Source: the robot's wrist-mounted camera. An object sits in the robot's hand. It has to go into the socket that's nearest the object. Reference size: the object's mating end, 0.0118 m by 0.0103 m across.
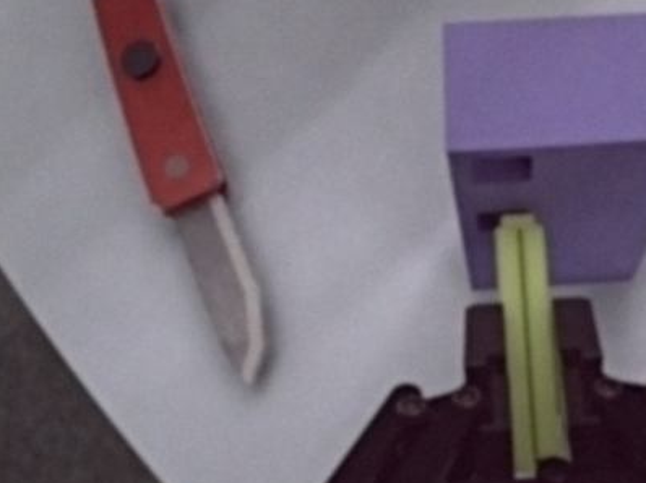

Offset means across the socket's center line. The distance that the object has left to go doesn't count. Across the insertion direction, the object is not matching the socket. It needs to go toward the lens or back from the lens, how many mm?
Back from the lens, 6.7 mm.

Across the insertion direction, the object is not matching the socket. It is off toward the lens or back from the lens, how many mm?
Toward the lens, 6.7 mm.

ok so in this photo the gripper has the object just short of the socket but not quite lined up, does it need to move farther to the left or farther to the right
farther to the left

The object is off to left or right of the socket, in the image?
Right
